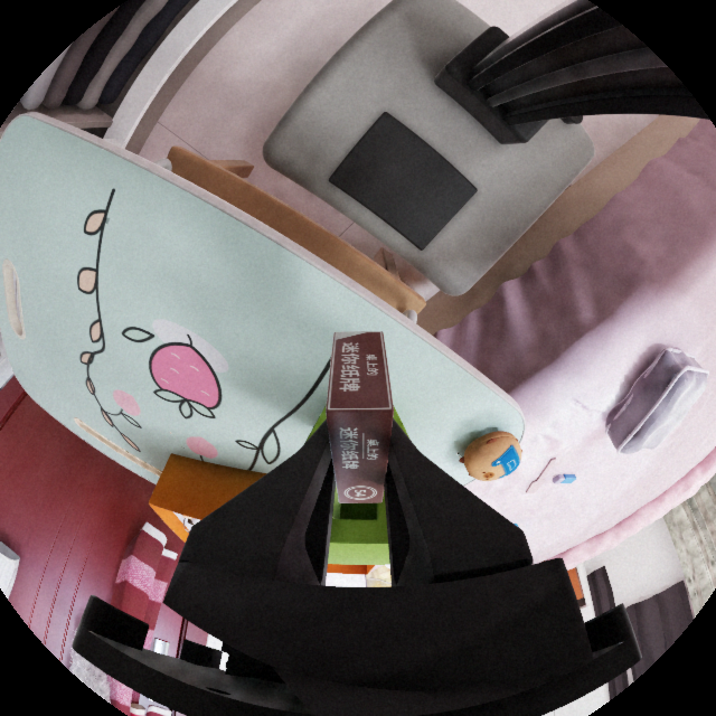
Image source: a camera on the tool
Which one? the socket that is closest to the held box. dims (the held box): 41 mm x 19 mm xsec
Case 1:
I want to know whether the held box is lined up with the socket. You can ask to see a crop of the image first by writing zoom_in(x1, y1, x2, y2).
zoom_in(180, 260, 460, 540)
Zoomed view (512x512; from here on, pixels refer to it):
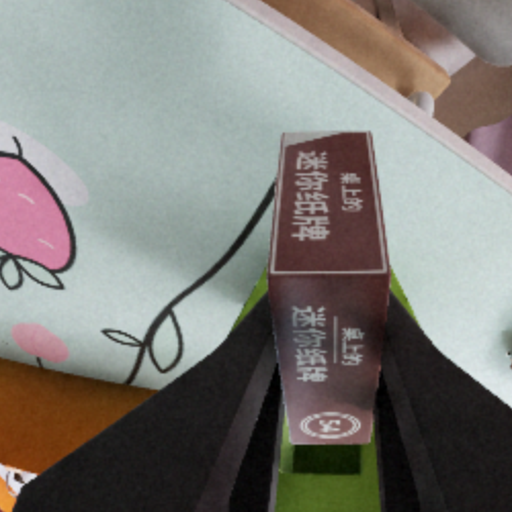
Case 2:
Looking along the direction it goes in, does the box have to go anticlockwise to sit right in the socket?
No
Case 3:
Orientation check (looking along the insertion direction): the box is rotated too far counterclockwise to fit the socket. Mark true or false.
True
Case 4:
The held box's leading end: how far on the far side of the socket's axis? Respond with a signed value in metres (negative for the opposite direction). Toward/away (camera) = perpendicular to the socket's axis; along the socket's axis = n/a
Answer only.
-0.0051
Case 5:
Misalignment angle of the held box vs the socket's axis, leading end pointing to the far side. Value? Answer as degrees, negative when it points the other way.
+1
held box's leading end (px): [329, 374]
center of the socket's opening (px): [323, 406]
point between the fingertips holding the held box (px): [329, 305]
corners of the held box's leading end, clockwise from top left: [295, 314], [362, 313], [370, 444], [290, 445]
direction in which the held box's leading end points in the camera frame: [0.01, 0.79, 0.61]
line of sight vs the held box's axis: 32 deg
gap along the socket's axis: 0.0261 m
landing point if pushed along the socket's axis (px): [331, 420]
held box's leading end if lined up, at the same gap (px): [320, 359]
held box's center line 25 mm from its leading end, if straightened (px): [326, 315]
